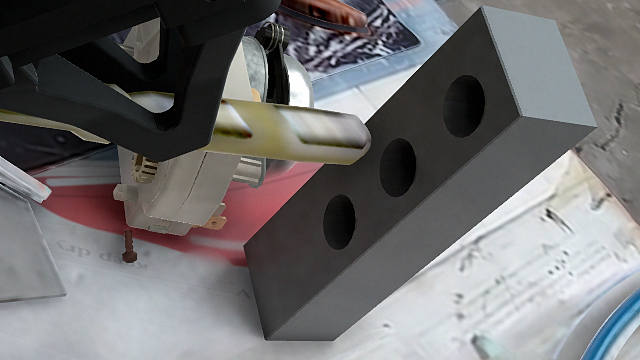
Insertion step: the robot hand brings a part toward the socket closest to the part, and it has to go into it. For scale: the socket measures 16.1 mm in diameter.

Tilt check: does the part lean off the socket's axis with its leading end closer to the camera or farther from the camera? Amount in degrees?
closer, 1°
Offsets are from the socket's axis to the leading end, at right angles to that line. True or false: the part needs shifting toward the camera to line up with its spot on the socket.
True
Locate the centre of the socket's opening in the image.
[397, 167]
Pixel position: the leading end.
[365, 141]
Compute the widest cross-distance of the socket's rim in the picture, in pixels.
59 px
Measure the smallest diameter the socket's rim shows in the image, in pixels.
36 px
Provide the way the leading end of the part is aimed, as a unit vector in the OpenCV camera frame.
[0.84, 0.07, 0.54]
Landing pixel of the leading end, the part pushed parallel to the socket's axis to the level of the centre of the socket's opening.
[384, 143]
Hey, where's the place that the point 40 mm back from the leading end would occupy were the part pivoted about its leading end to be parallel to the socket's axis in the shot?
[238, 125]
